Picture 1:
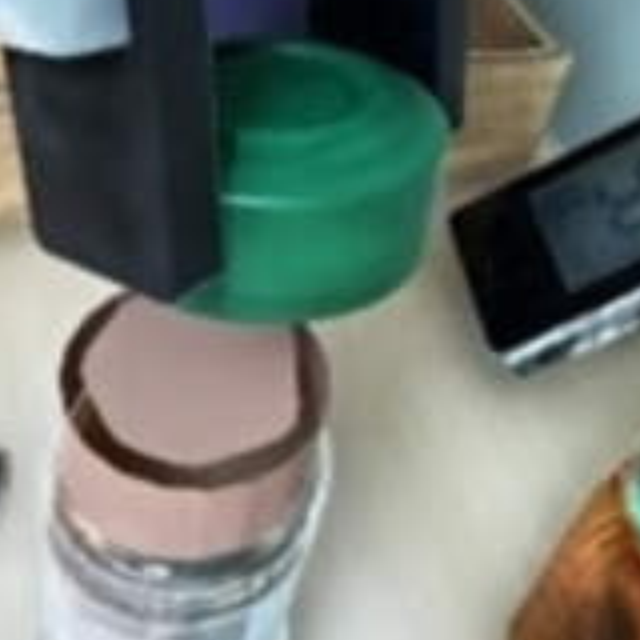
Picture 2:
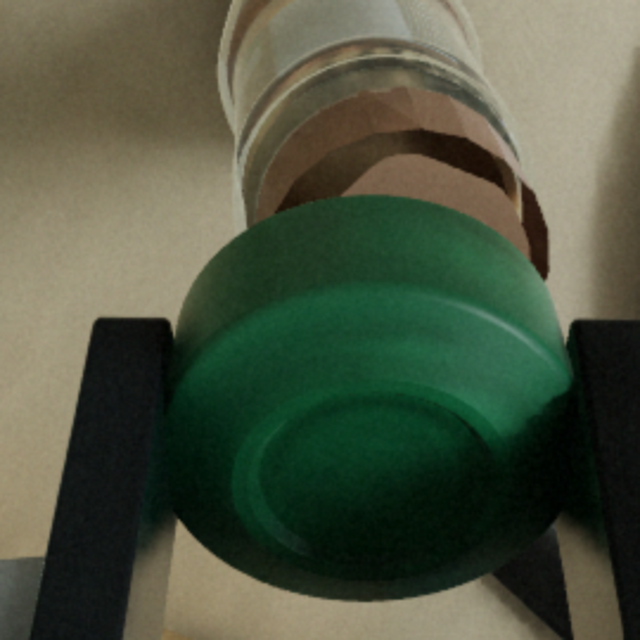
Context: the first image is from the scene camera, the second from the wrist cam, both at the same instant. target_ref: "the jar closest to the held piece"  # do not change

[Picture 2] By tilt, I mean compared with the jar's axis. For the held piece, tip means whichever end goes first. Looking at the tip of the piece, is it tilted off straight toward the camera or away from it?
Toward
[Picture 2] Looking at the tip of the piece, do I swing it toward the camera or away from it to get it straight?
Away
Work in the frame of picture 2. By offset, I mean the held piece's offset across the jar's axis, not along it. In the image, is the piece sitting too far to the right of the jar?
No
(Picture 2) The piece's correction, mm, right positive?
7 mm
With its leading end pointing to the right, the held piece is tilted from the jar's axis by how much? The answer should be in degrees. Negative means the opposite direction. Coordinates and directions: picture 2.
6
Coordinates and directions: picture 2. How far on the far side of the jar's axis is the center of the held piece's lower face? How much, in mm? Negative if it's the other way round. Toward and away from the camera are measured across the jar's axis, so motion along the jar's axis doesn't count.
-3
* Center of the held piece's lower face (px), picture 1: (267, 223)
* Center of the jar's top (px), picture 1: (197, 366)
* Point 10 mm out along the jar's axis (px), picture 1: (204, 316)
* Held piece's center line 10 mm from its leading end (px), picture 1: (270, 152)
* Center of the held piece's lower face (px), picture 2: (368, 354)
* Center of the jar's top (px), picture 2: (410, 272)
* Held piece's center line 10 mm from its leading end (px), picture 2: (370, 418)
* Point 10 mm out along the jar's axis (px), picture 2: (420, 310)
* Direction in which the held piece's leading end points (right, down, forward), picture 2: [-0.05, -0.59, 0.81]
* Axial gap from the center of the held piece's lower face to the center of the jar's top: 23 mm
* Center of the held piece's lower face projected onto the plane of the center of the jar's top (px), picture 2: (350, 261)
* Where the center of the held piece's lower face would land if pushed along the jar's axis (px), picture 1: (244, 344)
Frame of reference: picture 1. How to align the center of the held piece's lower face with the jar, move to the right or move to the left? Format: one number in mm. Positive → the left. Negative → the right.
6
